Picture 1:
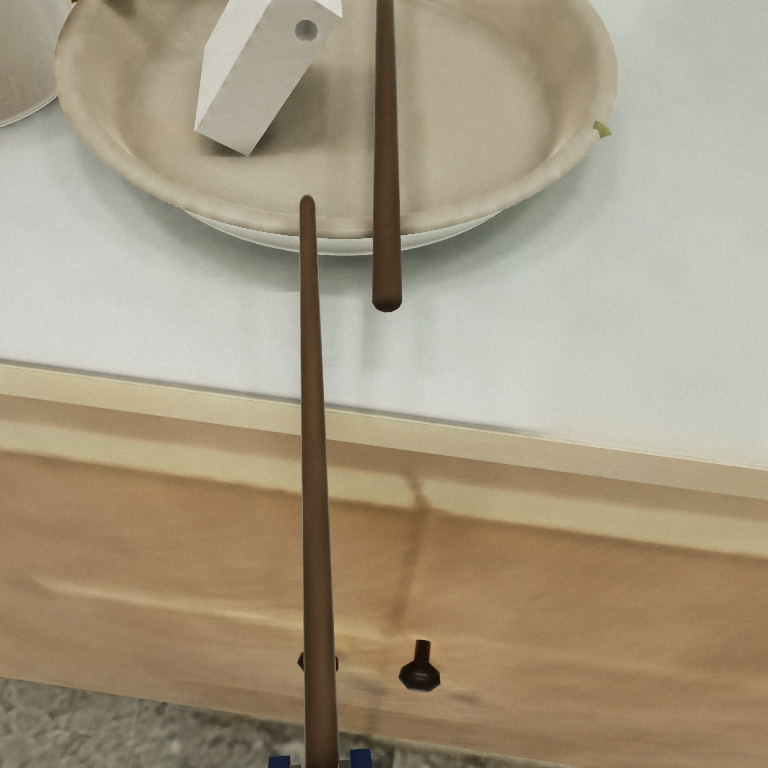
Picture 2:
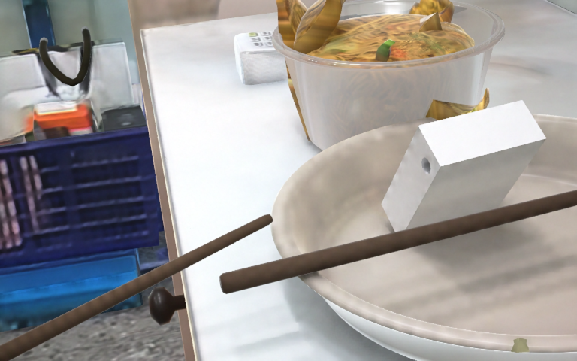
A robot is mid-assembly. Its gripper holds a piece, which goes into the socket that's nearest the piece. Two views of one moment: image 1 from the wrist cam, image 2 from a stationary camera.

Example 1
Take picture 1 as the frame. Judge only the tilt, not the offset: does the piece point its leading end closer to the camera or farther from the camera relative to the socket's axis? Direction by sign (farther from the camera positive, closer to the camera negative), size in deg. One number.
-13

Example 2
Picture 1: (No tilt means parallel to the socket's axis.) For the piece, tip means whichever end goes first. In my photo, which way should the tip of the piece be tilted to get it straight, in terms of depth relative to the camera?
Away from the camera

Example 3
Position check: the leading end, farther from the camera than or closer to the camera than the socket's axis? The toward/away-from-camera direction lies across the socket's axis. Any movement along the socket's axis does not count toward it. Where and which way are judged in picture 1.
farther

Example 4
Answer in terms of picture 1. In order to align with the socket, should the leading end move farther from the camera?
no
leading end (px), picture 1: (307, 197)
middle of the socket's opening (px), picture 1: (306, 31)
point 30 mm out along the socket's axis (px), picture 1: (306, 92)
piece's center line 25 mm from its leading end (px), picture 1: (309, 285)
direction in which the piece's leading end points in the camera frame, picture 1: [-0.06, -0.94, 0.33]
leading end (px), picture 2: (271, 217)
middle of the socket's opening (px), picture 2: (426, 165)
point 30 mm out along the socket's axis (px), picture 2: (359, 183)
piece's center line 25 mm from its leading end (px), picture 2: (212, 247)
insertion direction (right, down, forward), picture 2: [0.92, -0.23, 0.32]
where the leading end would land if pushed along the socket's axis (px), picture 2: (425, 176)
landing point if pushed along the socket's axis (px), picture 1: (305, 46)
